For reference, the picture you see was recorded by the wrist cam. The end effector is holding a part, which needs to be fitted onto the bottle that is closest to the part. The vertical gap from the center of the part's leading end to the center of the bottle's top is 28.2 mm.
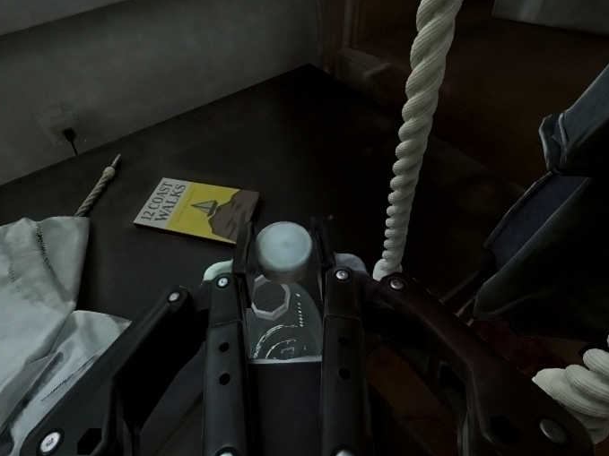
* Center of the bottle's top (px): (268, 292)
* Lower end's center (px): (284, 257)
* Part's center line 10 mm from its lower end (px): (283, 246)
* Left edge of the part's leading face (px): (256, 263)
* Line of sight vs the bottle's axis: 22.9°
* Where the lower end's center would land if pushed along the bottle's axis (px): (288, 281)
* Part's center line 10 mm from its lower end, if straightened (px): (283, 247)

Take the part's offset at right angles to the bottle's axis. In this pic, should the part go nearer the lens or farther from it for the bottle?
Nearer

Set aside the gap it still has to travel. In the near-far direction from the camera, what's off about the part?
It's too far from the camera.

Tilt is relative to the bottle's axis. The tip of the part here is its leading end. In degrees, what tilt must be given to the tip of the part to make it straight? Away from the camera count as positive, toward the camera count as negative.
+4.3°

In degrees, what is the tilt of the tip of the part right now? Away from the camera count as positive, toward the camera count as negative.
-4.3°

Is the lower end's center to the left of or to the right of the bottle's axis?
Right

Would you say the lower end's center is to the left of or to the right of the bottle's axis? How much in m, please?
Right, 0.0127 m
